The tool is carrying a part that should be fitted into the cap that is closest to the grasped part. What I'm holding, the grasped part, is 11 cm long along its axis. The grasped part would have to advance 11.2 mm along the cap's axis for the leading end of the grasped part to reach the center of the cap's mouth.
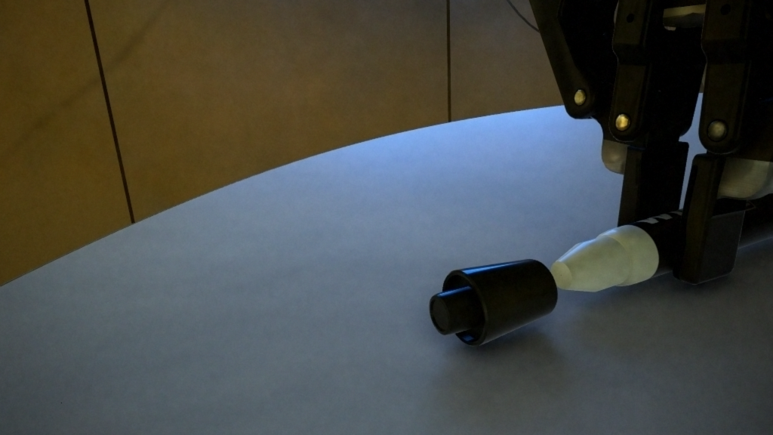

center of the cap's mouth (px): (536, 287)
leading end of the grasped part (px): (561, 275)
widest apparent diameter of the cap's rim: 57 px
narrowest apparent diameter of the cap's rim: 36 px
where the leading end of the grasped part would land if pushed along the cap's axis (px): (529, 284)
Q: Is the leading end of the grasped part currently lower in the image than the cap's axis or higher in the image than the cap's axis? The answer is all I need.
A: higher
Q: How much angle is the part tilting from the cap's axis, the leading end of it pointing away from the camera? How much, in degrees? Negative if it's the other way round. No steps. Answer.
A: 1
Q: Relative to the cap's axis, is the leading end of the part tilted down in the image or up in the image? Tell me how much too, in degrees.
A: down, 1 deg
